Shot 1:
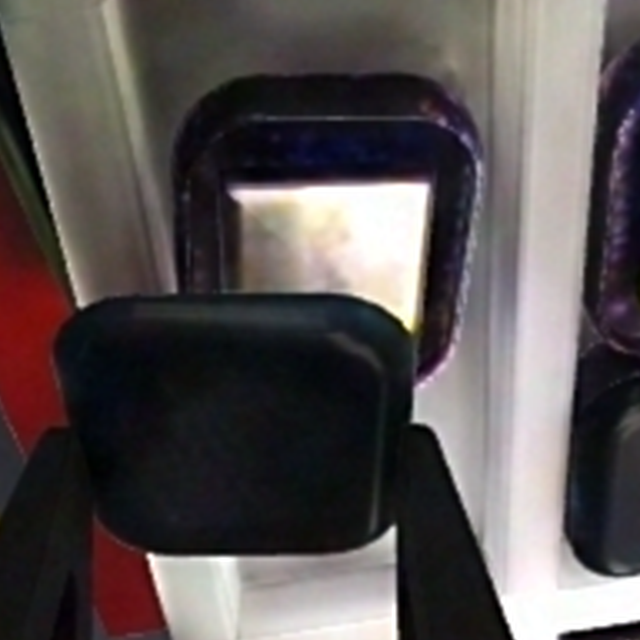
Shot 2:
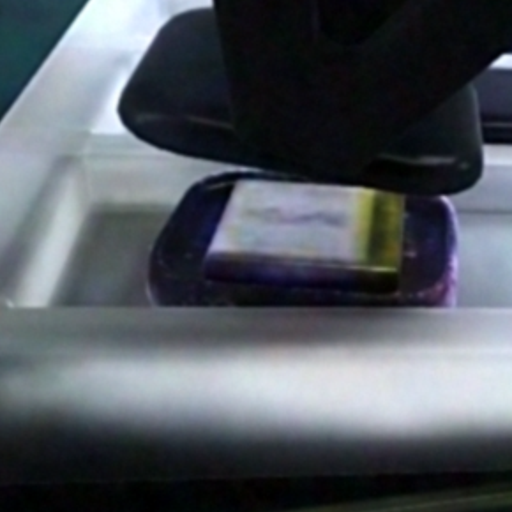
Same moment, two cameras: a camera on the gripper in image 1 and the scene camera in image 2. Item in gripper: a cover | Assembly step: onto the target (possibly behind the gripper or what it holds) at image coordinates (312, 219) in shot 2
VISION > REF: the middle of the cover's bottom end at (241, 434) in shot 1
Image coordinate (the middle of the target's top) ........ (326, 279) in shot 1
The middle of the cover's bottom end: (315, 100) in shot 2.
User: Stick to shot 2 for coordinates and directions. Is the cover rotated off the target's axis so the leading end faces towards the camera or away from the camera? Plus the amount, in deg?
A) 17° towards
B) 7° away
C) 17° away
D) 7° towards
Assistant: B
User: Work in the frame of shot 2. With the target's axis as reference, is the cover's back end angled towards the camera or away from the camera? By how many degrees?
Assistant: towards, 7°
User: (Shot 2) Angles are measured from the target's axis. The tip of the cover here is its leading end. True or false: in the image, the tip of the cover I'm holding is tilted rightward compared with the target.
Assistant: False
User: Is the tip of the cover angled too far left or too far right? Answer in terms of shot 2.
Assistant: Too far left
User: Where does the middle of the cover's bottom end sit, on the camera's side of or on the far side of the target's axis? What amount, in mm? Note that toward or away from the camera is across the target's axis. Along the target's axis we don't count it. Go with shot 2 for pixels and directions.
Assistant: camera's side, 13.1 mm
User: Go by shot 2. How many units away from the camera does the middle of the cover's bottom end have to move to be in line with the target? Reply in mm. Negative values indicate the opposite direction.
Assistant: 13.1
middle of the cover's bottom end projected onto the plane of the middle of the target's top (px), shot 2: (310, 262)
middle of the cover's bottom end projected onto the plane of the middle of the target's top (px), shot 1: (226, 293)
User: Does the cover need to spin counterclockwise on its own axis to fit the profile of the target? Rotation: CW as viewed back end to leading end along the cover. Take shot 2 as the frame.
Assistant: no
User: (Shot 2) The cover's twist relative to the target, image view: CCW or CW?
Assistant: CCW
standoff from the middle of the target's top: 26.1 mm
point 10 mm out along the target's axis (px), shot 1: (336, 329)
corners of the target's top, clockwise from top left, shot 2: (236, 175), (405, 187), (401, 270), (200, 257)
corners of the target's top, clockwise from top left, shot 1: (218, 187), (439, 175), (420, 359), (227, 372)
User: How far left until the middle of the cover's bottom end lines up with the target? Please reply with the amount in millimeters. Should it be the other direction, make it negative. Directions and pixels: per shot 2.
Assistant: -0.2
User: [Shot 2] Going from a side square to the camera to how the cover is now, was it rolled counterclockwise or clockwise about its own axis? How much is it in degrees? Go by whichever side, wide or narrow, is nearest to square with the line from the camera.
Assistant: clockwise, 1°
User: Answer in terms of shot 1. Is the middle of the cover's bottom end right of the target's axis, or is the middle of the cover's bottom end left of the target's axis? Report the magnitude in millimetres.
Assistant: left, 13.1 mm
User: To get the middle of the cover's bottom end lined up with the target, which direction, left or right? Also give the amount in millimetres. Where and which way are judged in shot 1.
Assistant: right, 13.1 mm
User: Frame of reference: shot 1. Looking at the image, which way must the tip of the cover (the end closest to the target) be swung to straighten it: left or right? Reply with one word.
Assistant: left
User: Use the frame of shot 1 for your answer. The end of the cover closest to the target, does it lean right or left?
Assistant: It leans right.
